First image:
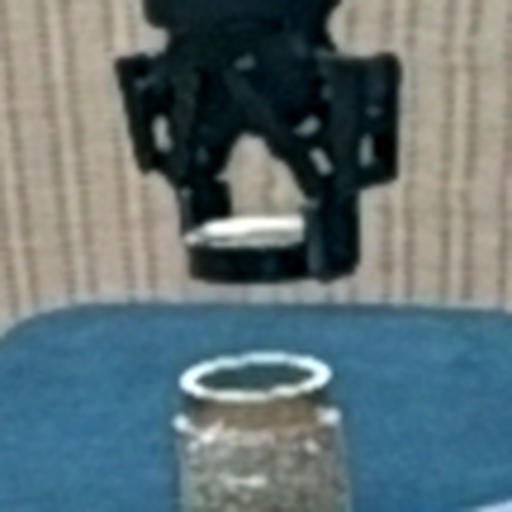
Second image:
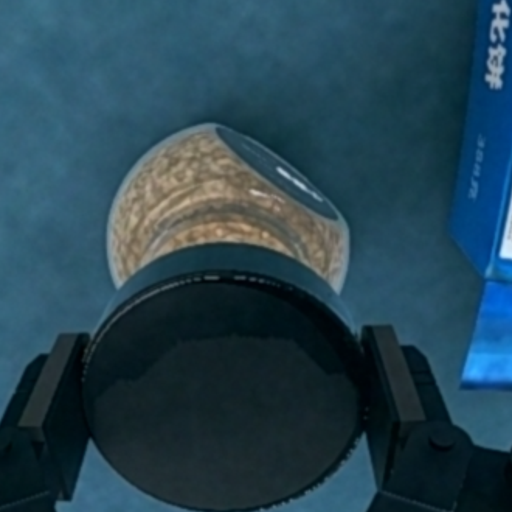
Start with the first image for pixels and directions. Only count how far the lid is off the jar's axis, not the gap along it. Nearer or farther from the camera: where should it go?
nearer
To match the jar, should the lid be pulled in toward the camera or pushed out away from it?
Pulled in
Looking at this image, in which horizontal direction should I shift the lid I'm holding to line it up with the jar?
To the left.
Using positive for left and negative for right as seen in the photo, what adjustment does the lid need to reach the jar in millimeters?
+6.8 mm
